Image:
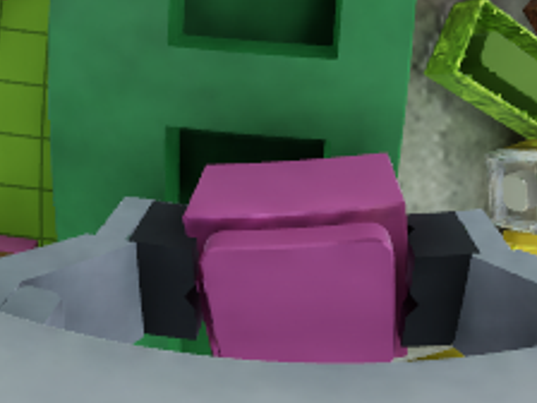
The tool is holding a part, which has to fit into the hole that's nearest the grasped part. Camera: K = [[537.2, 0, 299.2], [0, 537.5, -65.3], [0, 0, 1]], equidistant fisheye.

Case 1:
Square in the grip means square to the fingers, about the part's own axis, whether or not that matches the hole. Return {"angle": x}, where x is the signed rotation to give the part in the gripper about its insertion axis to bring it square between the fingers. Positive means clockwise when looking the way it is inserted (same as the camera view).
{"angle": 7}

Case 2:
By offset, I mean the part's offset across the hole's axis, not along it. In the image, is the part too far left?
No

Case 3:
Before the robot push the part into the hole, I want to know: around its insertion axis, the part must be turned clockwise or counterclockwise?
Clockwise

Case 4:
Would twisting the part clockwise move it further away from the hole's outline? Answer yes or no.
No

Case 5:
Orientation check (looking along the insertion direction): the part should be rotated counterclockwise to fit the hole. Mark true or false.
False
